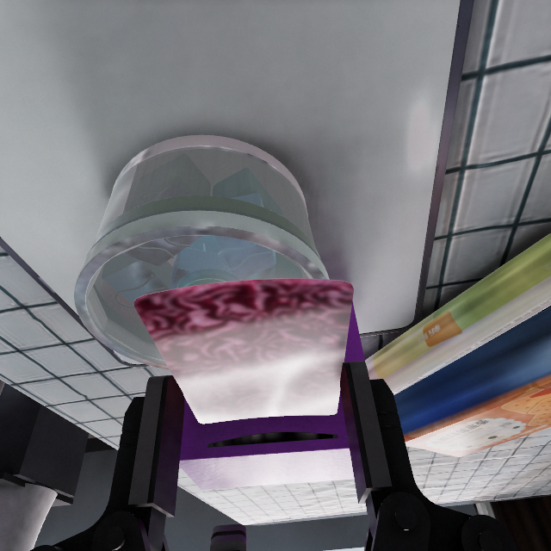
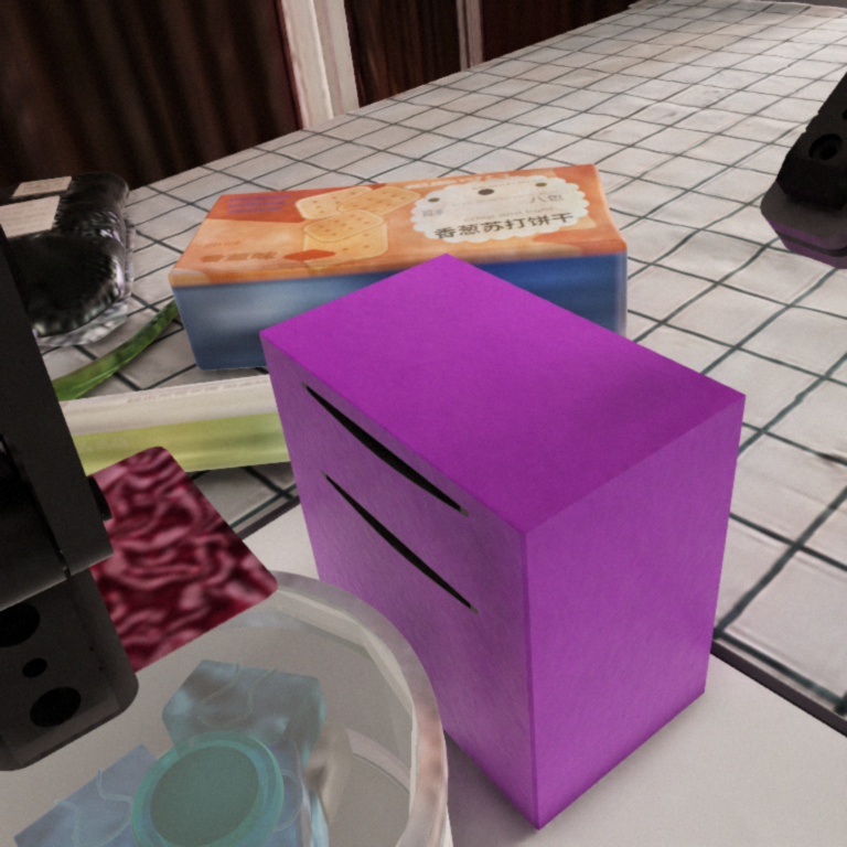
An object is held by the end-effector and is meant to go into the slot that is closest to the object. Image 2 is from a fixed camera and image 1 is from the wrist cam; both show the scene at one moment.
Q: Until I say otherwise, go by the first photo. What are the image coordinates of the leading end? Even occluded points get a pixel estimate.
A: [268, 418]

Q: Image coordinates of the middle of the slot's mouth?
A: [272, 437]

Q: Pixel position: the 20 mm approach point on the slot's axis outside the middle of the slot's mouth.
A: [268, 422]

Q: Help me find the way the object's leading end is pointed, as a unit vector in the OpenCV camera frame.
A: [0.06, 0.65, 0.76]

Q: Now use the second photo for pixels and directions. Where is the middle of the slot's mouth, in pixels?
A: [376, 447]

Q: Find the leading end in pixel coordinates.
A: [216, 509]

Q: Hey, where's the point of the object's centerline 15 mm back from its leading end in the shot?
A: [144, 547]

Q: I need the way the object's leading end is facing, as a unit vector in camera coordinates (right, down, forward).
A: [0.80, -0.43, 0.41]

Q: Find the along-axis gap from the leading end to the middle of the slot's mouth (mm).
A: 36.4

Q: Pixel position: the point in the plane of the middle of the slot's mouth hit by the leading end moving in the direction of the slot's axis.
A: [371, 431]

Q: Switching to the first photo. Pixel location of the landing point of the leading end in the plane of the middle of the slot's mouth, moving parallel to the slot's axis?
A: [274, 445]

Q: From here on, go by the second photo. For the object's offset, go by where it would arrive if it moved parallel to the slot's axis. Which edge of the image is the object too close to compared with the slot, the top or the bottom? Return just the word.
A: top

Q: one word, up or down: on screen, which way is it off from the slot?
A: up

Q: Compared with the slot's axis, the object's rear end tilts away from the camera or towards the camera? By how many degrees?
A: 1° away

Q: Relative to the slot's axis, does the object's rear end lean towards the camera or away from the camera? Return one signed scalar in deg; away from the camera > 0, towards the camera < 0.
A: 1

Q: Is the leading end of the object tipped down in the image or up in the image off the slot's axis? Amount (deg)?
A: 0°

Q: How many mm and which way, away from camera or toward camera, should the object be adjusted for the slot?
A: 1.9 mm away from the camera.
